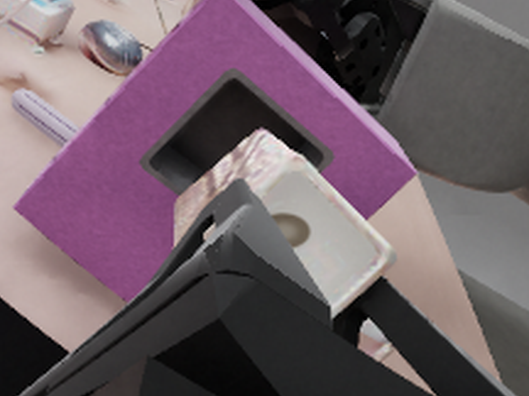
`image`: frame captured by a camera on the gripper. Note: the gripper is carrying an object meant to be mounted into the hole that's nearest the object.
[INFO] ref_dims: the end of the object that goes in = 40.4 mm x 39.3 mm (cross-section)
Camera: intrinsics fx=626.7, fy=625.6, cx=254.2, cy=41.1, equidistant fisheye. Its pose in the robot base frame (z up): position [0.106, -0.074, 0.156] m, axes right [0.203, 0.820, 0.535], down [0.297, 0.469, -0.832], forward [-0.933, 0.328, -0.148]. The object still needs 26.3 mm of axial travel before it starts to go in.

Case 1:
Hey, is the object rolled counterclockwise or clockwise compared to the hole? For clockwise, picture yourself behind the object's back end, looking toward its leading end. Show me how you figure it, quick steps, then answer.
Across its leading end, its midline runs from (211, 240) to (300, 163)
Matched to the hole, that would run from (215, 244) to (295, 159)
So it's rolled about 6° clockwise
So: clockwise

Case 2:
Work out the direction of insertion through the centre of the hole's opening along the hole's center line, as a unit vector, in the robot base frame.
[-0.97, 0.22, 0.00]

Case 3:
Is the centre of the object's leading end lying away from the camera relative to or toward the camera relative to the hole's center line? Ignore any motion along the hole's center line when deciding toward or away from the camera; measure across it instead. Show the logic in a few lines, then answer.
Leading end at (255, 202), hole at (236, 160)
Gap along the axis ≈ 26.3 mm
Pushed straight in, it lands at (254, 171)
Its miss has a component of 10.6 px away from the camera
Scale that way ≈ 2.59 px/mm
Offset = 10.6 / 2.59 = 4.1 mm
So: away

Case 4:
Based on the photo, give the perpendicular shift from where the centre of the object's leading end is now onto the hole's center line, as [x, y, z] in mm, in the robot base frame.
[-1.7, -7.3, 0.1]

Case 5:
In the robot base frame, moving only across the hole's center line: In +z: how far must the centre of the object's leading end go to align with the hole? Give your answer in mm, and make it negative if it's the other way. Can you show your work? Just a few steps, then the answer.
Move right ≈ -6.3 mm, along [0.19, 0.82, 0.53]
Move away from the camera ≈ -4.1 mm, along [0.12, 0.52, -0.85]
z: -6.3 × 0.53 + -4.1 × -0.85 = 0.1 mm
So: 0.1

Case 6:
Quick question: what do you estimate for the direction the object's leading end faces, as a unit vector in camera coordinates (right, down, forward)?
[-0.18, -0.08, 0.98]

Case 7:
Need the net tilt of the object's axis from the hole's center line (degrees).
11 deg
